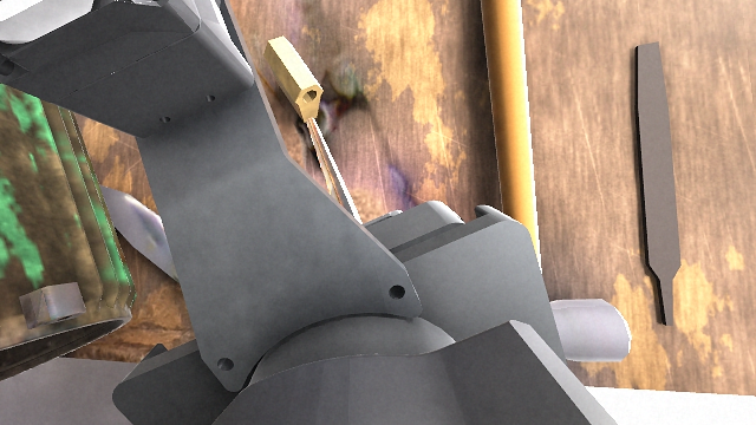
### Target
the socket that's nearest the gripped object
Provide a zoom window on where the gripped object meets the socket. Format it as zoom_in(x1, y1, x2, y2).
zoom_in(250, 50, 370, 170)
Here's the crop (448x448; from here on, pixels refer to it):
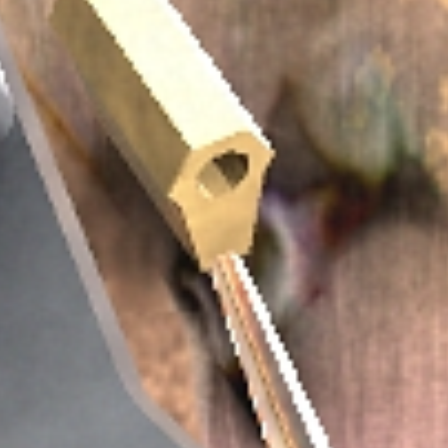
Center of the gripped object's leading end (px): (225, 264)
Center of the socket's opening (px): (222, 174)
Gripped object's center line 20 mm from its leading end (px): (261, 354)
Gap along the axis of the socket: 1.69 cm
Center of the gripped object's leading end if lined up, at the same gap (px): (270, 244)
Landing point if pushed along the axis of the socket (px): (176, 192)

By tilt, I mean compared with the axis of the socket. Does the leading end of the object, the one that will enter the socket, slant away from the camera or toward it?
away

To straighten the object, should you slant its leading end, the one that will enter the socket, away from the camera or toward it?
toward

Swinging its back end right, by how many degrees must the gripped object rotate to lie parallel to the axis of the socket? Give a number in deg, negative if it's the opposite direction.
11

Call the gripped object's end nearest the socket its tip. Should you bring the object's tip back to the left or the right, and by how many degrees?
The left, 11°

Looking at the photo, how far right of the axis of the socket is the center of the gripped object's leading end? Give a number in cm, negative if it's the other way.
-0.88
